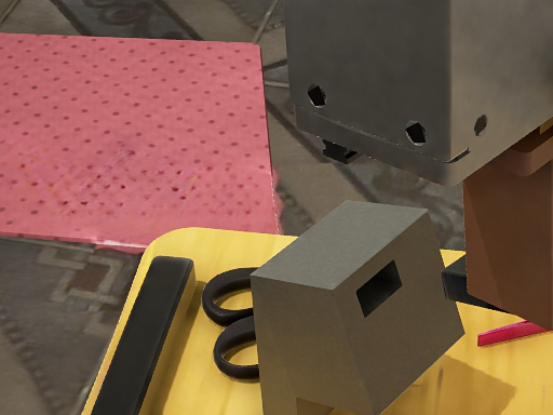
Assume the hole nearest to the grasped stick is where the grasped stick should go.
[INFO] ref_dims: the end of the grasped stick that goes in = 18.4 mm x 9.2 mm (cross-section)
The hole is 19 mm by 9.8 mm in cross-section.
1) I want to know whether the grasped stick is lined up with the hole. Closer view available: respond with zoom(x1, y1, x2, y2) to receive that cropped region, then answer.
zoom(330, 160, 540, 370)
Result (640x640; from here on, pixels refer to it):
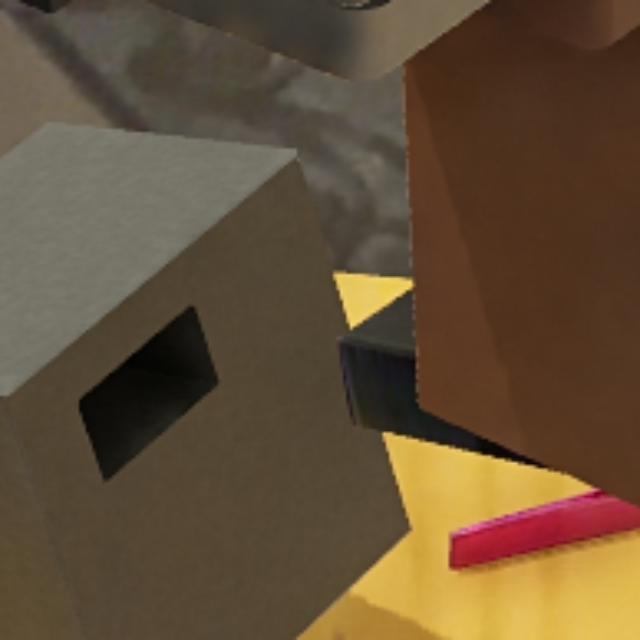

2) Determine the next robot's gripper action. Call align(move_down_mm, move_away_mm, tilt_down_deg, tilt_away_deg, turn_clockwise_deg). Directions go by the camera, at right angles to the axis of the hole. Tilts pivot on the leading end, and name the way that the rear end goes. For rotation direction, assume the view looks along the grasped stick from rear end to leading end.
align(9.0, 0.1, -3, -2, -7)

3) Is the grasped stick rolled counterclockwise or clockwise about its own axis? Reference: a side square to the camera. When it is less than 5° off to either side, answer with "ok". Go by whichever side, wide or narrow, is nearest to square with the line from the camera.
counterclockwise

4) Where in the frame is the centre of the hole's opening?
(149,392)

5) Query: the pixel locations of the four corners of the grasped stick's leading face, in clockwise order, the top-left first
(333,336), (448,257), (461,343), (347,423)

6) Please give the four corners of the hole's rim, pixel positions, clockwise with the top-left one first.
(76,401), (193,302), (219,383), (104,484)

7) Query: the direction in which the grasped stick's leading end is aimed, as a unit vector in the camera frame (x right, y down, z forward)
[-0.69, -0.14, 0.71]

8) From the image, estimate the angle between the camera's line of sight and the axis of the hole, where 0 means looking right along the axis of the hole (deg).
49

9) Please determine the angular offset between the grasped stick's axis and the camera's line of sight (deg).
54

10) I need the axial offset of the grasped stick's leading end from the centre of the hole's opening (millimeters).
30

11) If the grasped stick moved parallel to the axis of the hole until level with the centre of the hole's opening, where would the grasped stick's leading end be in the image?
(162,303)
